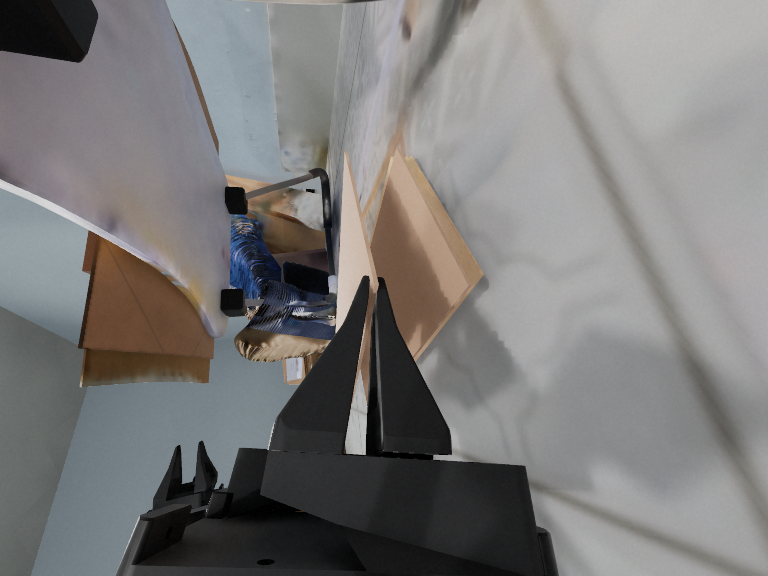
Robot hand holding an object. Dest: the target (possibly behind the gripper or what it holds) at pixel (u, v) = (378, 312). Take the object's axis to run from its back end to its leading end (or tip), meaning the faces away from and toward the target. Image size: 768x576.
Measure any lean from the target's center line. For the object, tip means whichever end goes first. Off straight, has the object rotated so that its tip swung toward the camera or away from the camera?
Toward the camera
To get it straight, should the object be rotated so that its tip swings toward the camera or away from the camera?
Away from the camera
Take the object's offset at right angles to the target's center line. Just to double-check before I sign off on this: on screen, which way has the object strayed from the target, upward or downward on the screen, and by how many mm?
Downward, 6.9 mm
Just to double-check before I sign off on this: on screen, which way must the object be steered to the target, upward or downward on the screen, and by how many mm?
Upward, 6.9 mm
